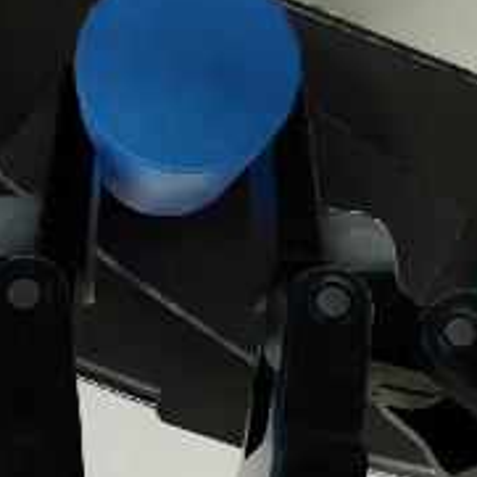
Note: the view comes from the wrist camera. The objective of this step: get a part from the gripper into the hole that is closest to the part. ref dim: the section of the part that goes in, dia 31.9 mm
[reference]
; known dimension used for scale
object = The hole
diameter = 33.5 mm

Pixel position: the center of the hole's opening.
[152, 144]
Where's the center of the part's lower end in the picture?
[167, 143]
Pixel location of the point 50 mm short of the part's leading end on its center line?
[183, 84]
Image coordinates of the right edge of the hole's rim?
[228, 144]
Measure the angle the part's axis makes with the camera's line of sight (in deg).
10°
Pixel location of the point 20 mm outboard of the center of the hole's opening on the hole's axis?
[164, 129]
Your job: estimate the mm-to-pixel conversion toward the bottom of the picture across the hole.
4.5
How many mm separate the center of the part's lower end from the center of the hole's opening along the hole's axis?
Can't tell exactly when looking along the axis: about 0 to 9 mm. A side view would help.
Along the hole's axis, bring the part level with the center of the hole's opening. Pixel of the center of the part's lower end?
[163, 147]
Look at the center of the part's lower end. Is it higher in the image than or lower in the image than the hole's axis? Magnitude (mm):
lower, 1 mm
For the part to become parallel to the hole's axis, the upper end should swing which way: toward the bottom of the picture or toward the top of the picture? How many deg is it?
down, 2°
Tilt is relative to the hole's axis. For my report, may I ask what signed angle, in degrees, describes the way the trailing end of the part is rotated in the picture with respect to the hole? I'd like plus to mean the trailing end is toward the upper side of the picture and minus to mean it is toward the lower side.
+2°
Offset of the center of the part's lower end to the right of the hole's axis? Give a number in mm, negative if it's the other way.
2
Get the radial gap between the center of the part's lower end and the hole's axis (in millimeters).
2 mm
